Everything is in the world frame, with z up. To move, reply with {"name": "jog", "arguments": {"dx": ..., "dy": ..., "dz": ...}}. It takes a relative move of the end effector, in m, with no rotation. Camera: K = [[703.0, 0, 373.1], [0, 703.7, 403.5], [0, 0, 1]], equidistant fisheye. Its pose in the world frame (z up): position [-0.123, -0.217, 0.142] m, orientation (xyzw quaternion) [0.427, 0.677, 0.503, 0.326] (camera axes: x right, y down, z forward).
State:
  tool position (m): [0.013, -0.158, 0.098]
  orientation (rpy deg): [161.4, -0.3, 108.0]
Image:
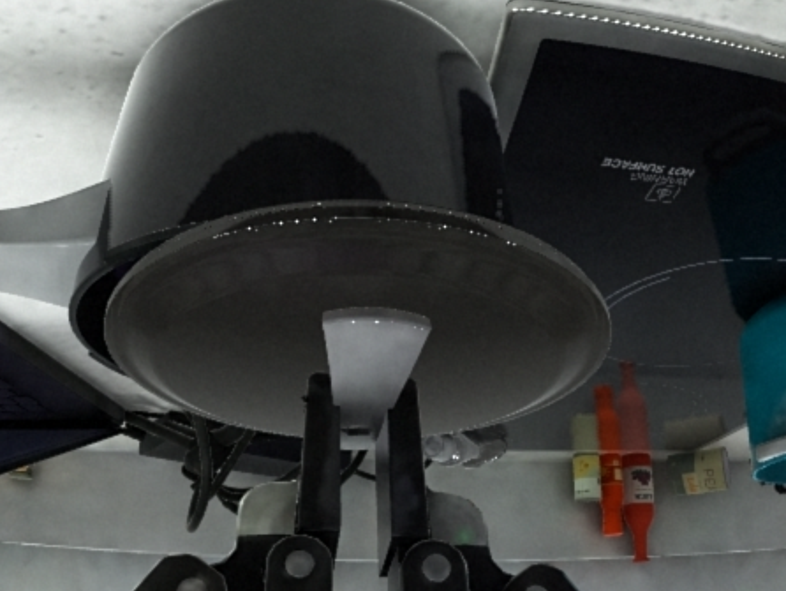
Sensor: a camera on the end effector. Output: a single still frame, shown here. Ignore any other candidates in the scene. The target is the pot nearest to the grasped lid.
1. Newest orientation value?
[161.4, -0.3, 108.0]

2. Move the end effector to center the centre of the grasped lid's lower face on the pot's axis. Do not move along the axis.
{"name": "jog", "arguments": {"dx": 0.019, "dy": -0.008, "dz": 0.000}}

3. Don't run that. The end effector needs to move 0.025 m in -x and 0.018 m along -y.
{"name": "jog", "arguments": {"dx": -0.025, "dy": -0.018, "dz": 0.000}}
